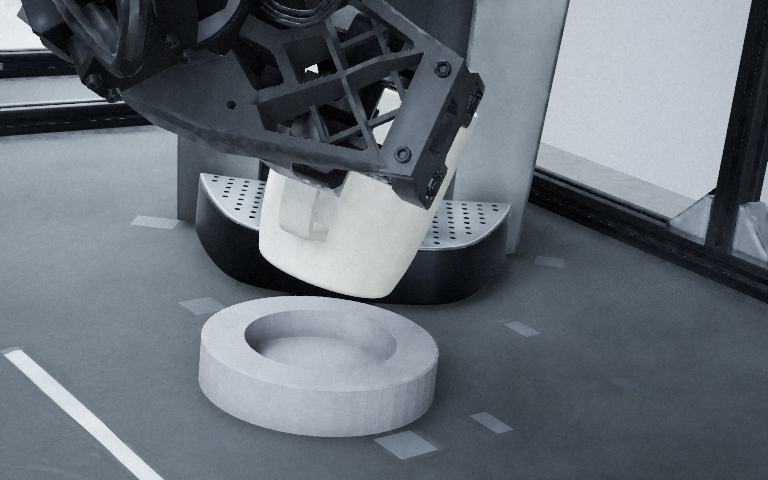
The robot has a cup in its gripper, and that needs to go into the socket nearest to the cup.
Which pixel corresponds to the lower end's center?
(323, 272)
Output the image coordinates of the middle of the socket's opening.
(320, 338)
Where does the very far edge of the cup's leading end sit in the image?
(323, 257)
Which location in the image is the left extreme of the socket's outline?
(244, 332)
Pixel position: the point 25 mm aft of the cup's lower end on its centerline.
(342, 219)
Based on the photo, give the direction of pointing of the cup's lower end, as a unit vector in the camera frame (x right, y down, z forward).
[-0.33, 0.92, 0.19]
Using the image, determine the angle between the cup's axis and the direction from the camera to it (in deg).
77
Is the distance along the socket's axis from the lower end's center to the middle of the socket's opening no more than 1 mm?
No
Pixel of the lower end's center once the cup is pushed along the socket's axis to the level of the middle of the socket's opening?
(316, 355)
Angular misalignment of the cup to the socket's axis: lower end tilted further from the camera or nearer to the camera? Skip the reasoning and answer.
Nearer
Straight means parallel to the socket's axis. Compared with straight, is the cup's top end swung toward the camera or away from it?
The top end is swung away from the camera.
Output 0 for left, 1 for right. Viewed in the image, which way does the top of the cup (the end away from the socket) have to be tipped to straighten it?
0
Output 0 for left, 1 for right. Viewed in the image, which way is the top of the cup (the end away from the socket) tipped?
1
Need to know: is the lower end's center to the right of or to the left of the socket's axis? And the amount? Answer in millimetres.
1.4 mm left
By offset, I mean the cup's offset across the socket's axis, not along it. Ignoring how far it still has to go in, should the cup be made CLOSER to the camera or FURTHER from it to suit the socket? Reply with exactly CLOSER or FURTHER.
FURTHER
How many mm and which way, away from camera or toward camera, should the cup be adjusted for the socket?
19.7 mm away from the camera.
